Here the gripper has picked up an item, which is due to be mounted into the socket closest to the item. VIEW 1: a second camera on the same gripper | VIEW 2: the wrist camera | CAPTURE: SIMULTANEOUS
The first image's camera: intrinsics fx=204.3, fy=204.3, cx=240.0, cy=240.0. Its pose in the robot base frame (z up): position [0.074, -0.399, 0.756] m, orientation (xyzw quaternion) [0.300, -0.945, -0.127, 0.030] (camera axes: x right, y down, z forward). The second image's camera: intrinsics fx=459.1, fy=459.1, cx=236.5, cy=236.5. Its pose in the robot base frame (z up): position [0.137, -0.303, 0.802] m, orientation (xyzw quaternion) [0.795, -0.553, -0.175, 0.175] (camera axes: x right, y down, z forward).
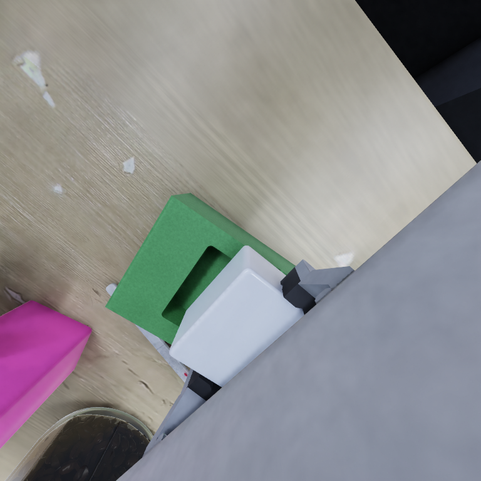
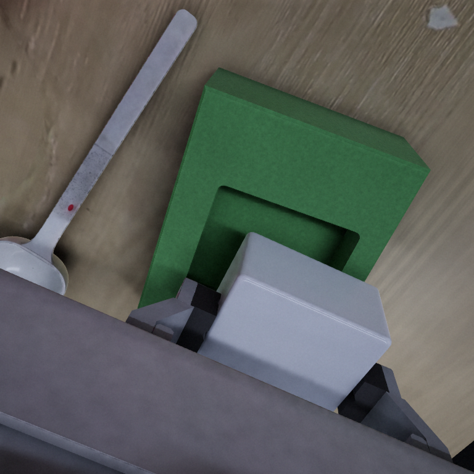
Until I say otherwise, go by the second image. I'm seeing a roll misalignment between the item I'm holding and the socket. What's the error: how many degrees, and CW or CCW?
4.8° CW
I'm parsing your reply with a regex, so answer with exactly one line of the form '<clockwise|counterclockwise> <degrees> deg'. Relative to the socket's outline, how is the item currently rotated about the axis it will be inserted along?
clockwise 4.8 deg
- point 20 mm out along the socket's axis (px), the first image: (219, 328)
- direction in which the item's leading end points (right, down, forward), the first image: [0.01, -0.30, 0.95]
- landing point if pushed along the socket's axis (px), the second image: (282, 301)
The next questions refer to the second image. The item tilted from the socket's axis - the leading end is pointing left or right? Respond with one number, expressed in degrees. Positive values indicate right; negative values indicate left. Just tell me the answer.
2.4
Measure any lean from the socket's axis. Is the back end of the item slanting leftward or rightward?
It slants leftward.
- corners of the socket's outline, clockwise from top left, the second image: (219, 183), (362, 234), (302, 341), (177, 300)
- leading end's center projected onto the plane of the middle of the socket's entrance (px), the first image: (251, 301)
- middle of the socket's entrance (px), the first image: (223, 306)
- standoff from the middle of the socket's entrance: 6 mm
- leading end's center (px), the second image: (282, 310)
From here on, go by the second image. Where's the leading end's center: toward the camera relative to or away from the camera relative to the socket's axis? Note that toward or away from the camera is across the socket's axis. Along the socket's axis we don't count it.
away
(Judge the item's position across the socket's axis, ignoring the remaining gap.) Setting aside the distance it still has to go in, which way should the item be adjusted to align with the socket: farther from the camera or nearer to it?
Nearer
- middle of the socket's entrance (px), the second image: (264, 269)
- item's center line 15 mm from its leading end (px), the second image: (281, 336)
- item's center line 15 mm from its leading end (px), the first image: (252, 325)
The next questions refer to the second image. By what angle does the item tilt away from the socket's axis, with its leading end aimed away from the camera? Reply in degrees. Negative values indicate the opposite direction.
-1.3
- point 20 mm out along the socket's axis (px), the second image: (262, 299)
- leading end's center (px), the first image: (251, 307)
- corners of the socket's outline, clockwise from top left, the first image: (209, 243), (289, 296), (235, 359), (160, 315)
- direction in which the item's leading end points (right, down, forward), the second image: [0.12, -0.49, 0.86]
